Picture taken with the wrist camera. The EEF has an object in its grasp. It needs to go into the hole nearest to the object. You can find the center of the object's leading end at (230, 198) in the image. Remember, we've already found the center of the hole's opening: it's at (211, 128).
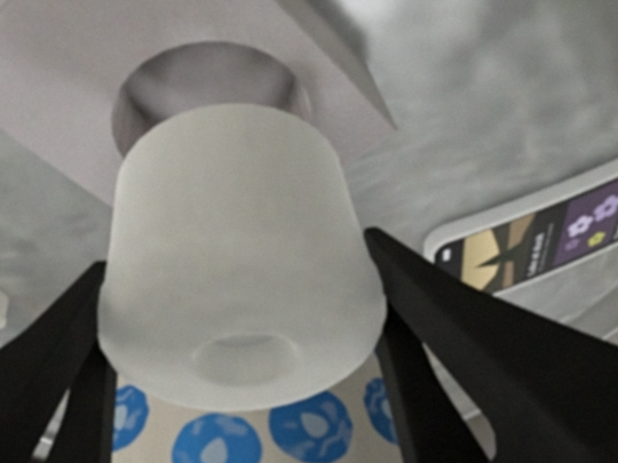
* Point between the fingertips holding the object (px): (237, 267)
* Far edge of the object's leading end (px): (234, 269)
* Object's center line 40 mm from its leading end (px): (242, 330)
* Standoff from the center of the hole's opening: 28.7 mm
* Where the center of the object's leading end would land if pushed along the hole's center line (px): (225, 127)
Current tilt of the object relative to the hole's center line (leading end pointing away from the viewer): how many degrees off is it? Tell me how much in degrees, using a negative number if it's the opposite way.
3.6
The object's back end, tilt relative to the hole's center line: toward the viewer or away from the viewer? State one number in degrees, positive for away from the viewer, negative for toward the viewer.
-3.6
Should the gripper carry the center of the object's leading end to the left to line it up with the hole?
Yes
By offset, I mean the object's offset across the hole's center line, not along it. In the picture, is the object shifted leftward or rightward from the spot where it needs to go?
It's shifted rightward.
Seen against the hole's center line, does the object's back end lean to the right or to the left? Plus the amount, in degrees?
Right, 0.4°
